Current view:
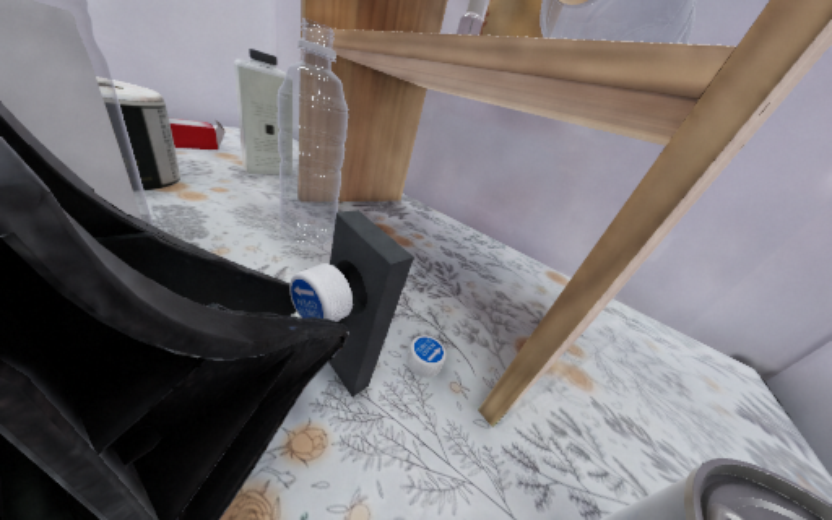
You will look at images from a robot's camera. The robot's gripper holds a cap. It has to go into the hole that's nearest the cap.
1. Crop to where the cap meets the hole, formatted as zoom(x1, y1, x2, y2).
zoom(260, 190, 430, 360)
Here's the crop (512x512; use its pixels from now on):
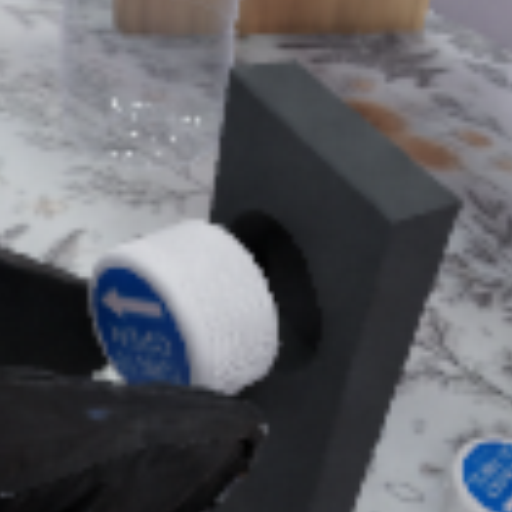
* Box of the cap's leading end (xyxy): [164, 219, 280, 379]

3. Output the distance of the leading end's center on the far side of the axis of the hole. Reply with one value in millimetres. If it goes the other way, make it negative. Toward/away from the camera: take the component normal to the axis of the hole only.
-1.1

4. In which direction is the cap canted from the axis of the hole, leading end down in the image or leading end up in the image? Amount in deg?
Up, 7°

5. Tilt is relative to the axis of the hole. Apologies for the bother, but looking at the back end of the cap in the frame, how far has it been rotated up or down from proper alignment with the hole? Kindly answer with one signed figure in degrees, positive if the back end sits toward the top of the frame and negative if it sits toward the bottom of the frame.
-7°
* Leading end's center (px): [219, 301]
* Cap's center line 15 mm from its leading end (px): [143, 337]
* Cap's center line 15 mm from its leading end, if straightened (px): [134, 329]
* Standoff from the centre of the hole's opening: 10.1 mm
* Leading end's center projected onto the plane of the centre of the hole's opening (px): [269, 284]
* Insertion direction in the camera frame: [0.69, -0.22, 0.69]
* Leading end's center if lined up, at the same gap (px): [219, 309]
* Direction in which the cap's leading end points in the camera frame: [0.56, -0.30, 0.77]

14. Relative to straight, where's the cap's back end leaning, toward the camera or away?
It's leaning toward the camera.

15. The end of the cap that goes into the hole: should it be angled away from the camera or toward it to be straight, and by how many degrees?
Toward the camera, 7°
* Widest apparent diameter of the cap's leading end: 173 px
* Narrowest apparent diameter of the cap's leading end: 96 px
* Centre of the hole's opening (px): [269, 292]
